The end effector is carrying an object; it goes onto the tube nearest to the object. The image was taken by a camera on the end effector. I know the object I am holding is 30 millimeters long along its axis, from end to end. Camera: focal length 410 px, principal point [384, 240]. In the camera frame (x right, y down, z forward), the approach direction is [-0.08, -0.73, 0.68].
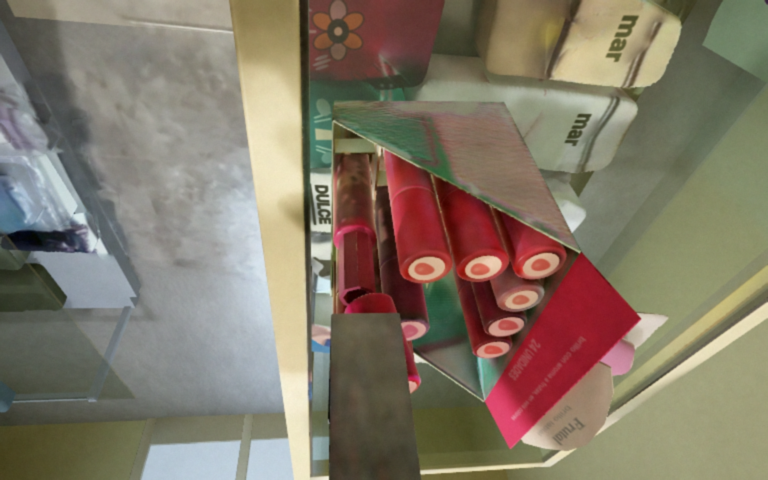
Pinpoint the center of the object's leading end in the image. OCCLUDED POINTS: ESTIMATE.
[368, 306]

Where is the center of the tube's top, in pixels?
[357, 297]

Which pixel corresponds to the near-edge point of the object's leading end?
[368, 293]

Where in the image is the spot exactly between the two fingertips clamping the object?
[363, 340]

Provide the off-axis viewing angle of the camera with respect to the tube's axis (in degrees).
55 degrees

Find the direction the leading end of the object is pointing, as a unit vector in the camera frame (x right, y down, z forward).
[-0.27, -0.73, 0.63]

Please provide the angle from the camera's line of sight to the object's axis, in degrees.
59 degrees

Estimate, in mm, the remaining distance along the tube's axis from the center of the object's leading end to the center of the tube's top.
4.6 mm

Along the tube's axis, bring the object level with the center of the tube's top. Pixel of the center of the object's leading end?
[367, 295]

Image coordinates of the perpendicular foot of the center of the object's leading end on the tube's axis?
[358, 308]

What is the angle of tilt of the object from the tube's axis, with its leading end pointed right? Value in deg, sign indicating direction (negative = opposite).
-11

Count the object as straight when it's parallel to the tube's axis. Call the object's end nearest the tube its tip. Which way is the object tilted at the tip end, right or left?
Left

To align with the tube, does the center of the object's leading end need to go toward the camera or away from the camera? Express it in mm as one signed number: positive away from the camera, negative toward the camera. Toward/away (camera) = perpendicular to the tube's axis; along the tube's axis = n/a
+0.7

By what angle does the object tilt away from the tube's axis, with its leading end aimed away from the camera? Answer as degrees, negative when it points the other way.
-2
